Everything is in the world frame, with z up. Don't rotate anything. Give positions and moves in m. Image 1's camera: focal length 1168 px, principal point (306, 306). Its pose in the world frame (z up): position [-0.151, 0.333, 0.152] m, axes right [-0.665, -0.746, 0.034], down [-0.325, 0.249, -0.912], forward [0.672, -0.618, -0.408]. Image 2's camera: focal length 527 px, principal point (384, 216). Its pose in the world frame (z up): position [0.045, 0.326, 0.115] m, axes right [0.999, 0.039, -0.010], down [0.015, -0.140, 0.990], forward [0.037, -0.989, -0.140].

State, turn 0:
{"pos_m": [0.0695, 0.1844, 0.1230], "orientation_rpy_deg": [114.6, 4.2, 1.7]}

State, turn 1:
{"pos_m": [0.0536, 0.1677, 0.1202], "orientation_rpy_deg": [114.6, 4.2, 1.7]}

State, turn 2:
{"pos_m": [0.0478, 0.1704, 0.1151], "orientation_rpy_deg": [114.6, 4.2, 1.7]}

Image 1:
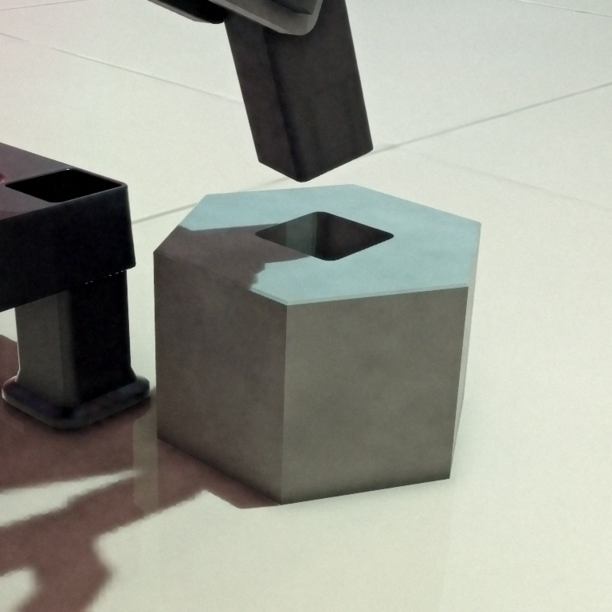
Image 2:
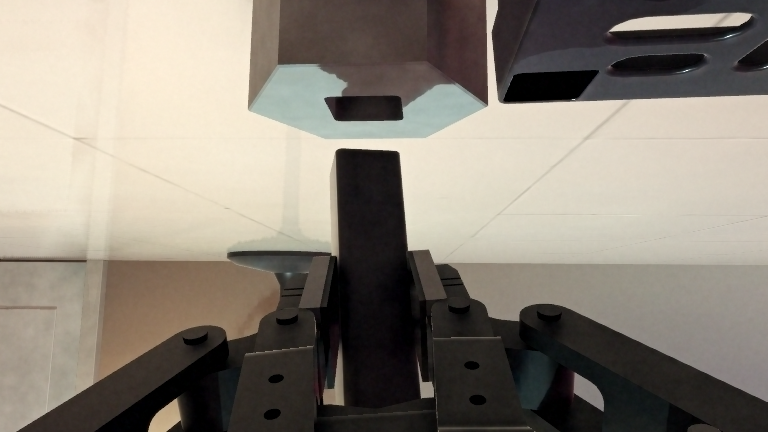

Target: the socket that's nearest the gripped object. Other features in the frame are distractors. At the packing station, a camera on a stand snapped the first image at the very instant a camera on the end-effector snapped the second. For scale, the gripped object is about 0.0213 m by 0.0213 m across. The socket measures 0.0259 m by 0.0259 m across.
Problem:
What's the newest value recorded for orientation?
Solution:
[114.6, 4.2, 1.7]

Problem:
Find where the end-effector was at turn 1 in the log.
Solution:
[0.0536, 0.1677, 0.1202]

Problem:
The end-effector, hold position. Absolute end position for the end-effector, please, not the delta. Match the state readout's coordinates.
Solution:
[0.0478, 0.1704, 0.1151]

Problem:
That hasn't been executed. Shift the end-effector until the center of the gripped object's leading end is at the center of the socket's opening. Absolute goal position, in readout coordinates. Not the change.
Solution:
[0.0483, 0.1658, 0.0939]
